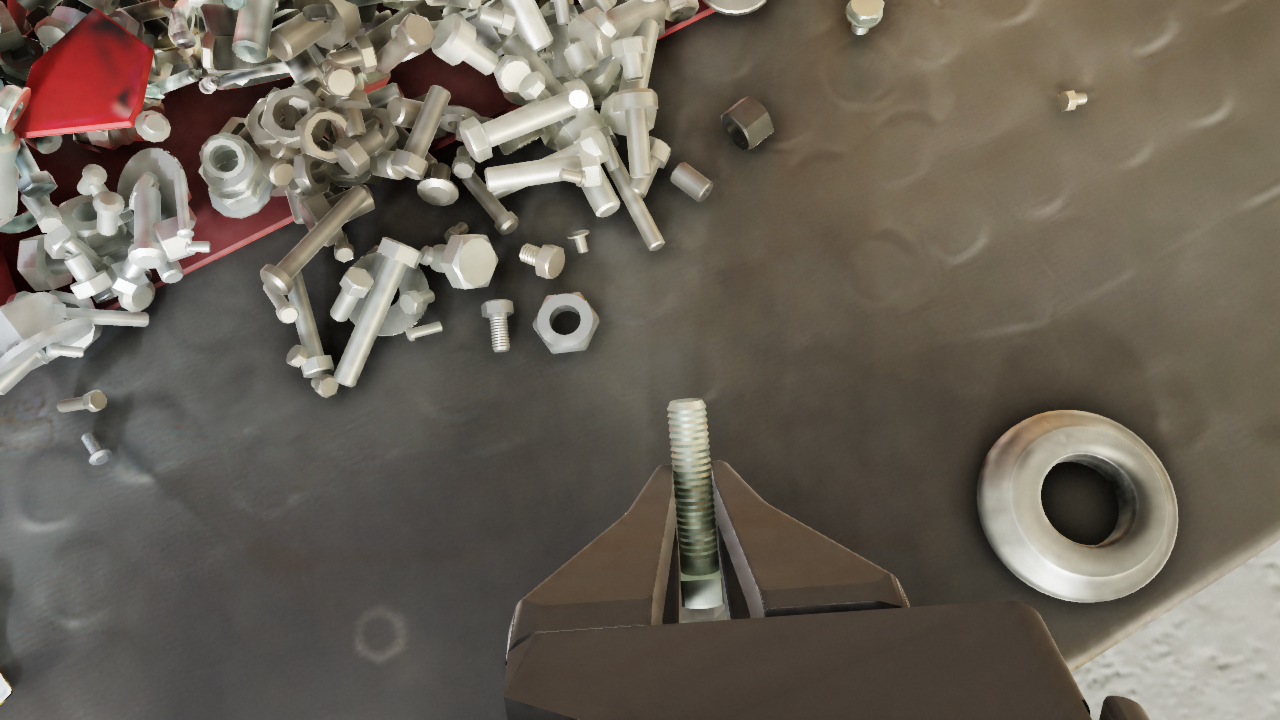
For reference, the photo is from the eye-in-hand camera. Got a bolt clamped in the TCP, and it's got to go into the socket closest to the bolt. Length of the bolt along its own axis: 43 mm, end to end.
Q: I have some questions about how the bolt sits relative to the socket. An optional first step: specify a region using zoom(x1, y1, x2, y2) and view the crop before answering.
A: zoom(460, 300, 860, 700)
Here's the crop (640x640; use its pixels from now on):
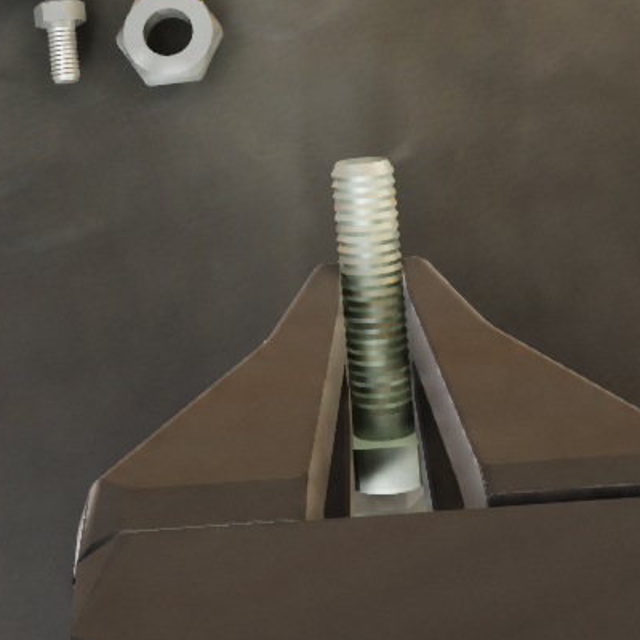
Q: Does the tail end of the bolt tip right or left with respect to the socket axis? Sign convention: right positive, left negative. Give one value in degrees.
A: -1
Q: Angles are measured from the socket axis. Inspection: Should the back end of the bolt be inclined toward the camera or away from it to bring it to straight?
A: The back end should be inclined 8° toward the camera.
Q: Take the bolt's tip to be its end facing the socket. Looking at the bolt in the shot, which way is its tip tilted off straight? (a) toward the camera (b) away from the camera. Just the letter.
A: a
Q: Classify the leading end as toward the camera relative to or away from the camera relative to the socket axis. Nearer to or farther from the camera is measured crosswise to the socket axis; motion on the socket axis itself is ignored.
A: Toward
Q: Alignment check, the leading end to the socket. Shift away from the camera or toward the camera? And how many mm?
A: 3.6 mm away
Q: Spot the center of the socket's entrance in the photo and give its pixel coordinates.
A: (374, 484)
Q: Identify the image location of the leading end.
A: (388, 477)
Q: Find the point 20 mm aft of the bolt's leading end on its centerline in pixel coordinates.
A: (376, 331)
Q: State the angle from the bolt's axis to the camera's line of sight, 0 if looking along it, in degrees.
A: 71
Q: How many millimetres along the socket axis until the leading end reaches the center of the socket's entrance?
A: 2.8 mm
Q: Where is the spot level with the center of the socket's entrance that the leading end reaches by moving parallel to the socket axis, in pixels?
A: (390, 496)
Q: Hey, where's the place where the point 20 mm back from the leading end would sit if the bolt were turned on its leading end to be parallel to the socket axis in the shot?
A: (378, 337)
